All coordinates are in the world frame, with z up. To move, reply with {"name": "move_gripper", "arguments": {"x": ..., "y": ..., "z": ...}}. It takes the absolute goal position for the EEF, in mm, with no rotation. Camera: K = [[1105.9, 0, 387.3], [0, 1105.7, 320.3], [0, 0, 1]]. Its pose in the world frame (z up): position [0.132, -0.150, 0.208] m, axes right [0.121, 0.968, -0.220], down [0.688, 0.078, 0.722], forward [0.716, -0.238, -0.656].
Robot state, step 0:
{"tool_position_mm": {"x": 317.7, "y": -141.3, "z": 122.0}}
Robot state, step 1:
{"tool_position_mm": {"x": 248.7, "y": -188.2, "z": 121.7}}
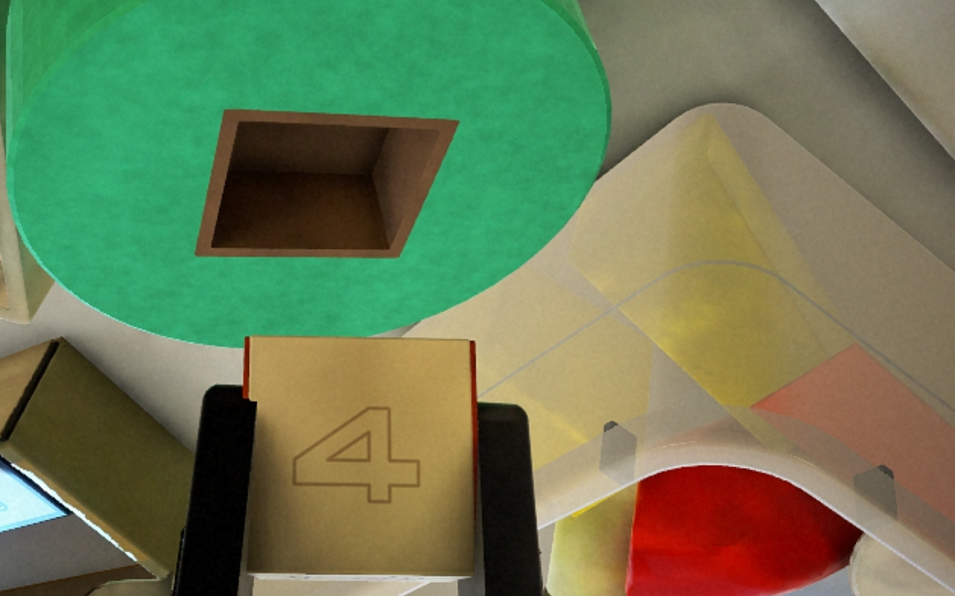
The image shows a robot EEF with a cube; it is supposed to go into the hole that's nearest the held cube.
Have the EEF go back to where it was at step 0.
{"name": "move_gripper", "arguments": {"x": 317.7, "y": -141.3, "z": 122.0}}
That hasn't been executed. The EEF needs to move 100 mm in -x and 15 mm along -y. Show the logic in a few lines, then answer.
Now at {"x": 248.7, "y": -188.2, "z": 121.7}
Move by {"x": -100.0, "y": -15.0, "z": 0.0}
x: 248.7 - 100.0 = 148.7
y: -188.2 - 15.0 = -203.2
z: 121.7 + 0.0 = 121.7
Answer: {"name": "move_gripper", "arguments": {"x": 148.7, "y": -203.2, "z": 121.7}}
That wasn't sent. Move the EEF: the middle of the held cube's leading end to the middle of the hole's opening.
{"name": "move_gripper", "arguments": {"x": 248.6, "y": -203.1, "z": 86.4}}
